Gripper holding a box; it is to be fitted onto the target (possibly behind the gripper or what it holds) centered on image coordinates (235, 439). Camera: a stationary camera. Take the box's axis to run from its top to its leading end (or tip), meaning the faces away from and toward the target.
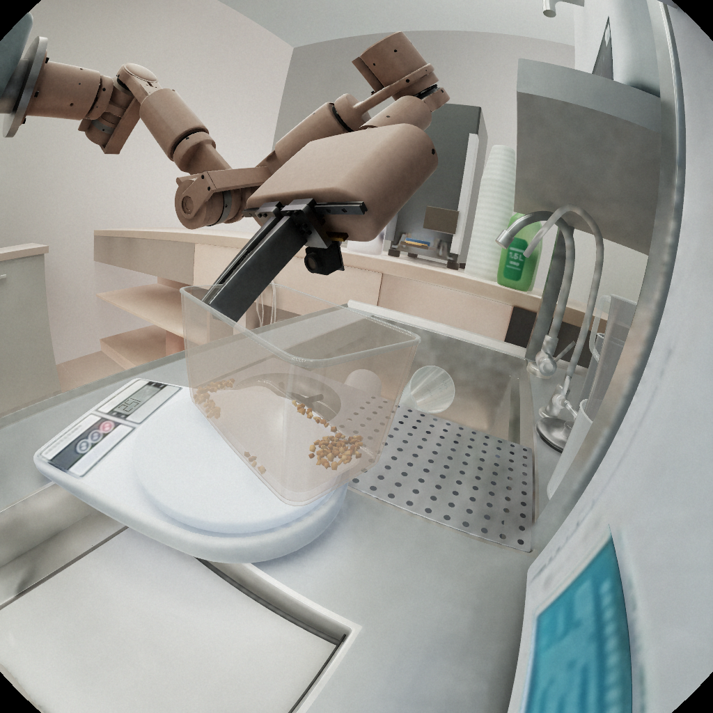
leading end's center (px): (273, 428)
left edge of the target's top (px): (136, 434)
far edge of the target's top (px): (239, 389)
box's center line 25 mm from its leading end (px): (275, 395)
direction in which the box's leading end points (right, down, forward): [-0.16, 0.92, 0.35]
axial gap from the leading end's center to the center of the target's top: 10.2 mm
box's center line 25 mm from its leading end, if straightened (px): (274, 395)
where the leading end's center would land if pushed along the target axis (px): (273, 441)

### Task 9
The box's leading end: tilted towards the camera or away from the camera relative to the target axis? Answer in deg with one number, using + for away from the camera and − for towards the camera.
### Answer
-0.4

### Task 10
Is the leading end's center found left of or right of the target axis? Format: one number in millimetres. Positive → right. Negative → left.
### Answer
25.4

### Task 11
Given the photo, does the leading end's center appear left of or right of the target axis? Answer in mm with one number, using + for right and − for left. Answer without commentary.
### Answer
25.4
